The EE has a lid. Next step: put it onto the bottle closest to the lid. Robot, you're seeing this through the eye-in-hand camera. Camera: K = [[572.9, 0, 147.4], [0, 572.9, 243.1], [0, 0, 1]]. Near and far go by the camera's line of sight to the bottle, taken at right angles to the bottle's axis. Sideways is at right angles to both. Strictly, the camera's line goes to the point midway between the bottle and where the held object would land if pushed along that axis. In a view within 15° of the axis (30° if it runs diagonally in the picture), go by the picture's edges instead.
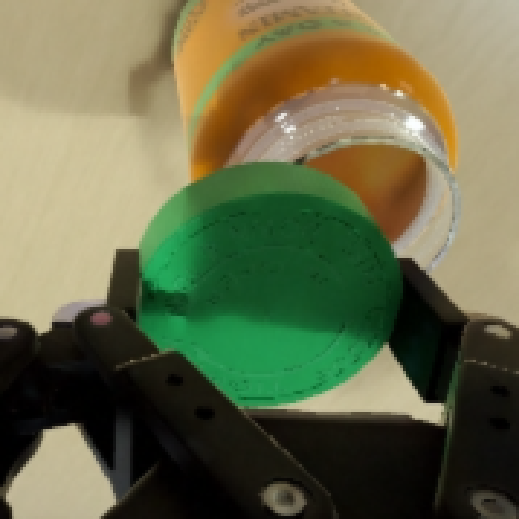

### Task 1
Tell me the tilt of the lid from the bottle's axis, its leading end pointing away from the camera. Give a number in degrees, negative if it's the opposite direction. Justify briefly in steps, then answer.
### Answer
If it were straight, the lid would be seen about 40° from end-on
It's seen about 36° from end-on
Its rear end leans 40 - 36 = 4° closer to the camera, so its leading end points farther from the camera
Answer: 4

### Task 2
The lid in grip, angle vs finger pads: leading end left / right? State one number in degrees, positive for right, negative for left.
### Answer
-1
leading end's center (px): (256, 275)
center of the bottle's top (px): (351, 234)
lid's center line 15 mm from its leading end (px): (264, 306)
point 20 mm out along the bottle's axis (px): (374, 278)
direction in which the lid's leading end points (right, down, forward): [0.00, -0.52, 0.86]
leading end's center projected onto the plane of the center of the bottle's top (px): (251, 259)
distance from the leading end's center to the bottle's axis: 29.3 mm
